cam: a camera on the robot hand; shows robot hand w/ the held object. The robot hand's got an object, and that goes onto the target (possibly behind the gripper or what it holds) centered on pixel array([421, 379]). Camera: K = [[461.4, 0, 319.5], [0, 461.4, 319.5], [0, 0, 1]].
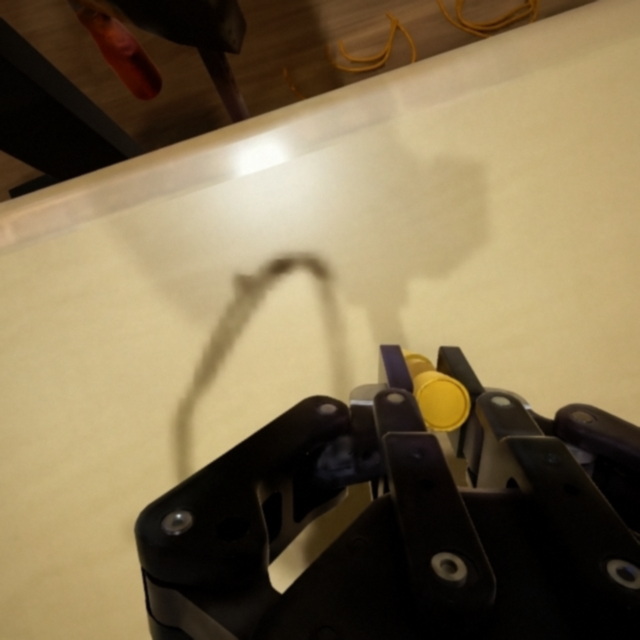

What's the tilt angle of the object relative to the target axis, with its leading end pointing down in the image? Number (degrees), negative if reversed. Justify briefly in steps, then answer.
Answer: Leading end at (431, 396)
10 mm back along its center line: (438, 401)
If it were straight, that would be at (438, 401)
The difference has a component of 0.1 px up in the image
At about 3.51 px/mm, that's 0.1 / 3.51 = 0.0 mm
Its rear end leans asin(0.0 / 10) = 0° that way
Answer: 0
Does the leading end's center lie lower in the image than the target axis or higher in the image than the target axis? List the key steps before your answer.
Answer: Leading end at (431, 396), target at (421, 379)
Gap along the axis ≈ 9.4 mm
Pushed straight on, it lands at (425, 391)
Its miss has a component of 12.5 px down in the image
Scale that way ≈ 3.06 px/mm
Offset = 12.5 / 3.06 = 4.1 mm
Answer: Lower
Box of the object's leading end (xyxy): [406, 371, 456, 421]
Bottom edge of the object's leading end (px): (431, 421)
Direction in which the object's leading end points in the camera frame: [0.04, 0.02, 1.00]
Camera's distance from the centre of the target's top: 15.6 cm
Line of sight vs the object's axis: 14 degrees
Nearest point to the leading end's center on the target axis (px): (427, 382)
